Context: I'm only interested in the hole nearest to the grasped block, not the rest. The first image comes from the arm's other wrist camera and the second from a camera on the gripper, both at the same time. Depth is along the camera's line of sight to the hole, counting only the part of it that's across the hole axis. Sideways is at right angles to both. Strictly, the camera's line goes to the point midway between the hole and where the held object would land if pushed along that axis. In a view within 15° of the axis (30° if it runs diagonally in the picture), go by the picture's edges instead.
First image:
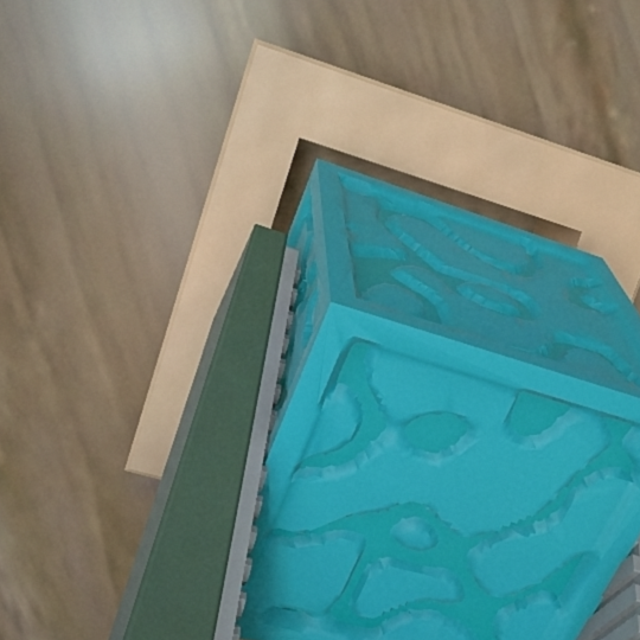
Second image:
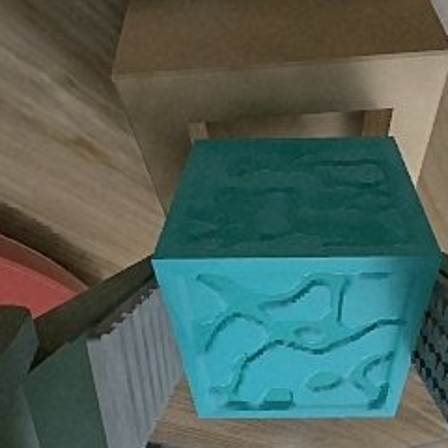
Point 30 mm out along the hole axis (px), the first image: [420, 372]

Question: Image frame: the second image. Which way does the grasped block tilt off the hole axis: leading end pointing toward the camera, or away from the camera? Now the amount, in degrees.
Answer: Away, 14°

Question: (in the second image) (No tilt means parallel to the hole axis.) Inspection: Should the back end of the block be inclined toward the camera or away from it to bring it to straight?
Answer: The back end should be inclined 14° away from the camera.

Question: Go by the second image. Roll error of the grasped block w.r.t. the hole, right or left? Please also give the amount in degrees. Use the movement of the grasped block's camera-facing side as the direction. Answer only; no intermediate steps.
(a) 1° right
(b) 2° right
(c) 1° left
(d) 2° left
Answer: b
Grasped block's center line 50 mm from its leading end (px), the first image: [447, 526]

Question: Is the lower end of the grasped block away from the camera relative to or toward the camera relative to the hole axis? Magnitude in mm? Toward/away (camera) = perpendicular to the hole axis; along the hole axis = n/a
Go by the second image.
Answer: Away, 0.3 mm
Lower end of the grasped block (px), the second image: [294, 224]
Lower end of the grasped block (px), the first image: [406, 341]
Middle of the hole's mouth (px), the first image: [396, 327]
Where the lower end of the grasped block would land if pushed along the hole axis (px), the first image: [398, 325]
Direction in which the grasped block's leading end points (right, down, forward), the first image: [-0.12, -0.45, 0.88]
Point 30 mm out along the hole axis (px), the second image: [300, 274]
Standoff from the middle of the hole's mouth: 11.3 mm
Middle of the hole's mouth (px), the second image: [292, 196]
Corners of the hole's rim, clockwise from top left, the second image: [185, 123], [393, 107], [367, 247], [221, 259]
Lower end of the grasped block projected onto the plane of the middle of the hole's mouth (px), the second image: [291, 197]

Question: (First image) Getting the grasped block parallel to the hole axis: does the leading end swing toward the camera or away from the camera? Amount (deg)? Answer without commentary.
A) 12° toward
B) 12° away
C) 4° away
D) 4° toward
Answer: B

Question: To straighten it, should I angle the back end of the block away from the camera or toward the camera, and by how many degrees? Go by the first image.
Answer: Toward the camera, 12 degrees
